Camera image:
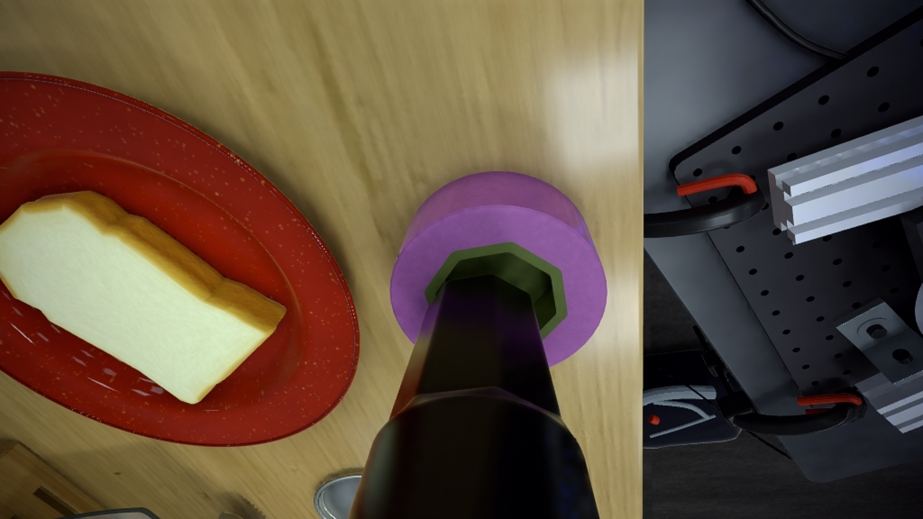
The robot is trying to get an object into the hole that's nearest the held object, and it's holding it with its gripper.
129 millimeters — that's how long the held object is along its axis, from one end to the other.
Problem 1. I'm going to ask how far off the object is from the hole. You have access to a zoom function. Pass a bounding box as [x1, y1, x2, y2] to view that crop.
[220, 69, 670, 519]
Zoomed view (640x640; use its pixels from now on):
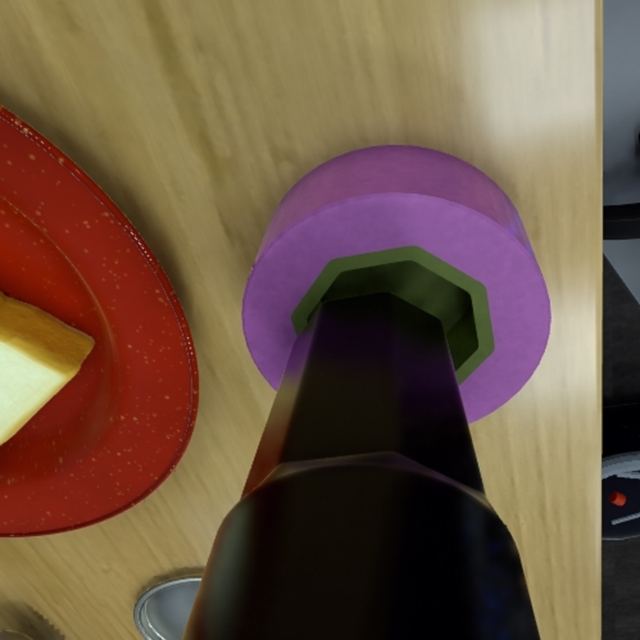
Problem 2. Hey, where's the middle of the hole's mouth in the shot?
(392, 333)
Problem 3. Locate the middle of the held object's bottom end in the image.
(372, 353)
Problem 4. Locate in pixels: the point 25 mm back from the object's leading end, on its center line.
(370, 407)
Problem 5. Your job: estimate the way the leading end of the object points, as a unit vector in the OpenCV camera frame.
[0.07, -0.54, 0.84]
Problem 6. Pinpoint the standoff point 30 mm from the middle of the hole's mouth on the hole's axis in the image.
(392, 397)
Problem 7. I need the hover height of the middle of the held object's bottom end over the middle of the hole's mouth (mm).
2.9
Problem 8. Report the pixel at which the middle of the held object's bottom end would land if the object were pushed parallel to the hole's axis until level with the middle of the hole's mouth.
(372, 348)
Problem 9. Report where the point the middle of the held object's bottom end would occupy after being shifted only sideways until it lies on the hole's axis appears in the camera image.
(392, 338)
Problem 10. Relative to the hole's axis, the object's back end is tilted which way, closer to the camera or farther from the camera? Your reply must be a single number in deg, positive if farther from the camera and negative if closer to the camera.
-0.2
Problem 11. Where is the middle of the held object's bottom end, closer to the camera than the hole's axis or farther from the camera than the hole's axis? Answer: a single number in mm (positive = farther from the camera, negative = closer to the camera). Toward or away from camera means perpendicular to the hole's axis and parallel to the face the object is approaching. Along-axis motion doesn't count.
6.9
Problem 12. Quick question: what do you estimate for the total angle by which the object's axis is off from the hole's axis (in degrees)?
0.5
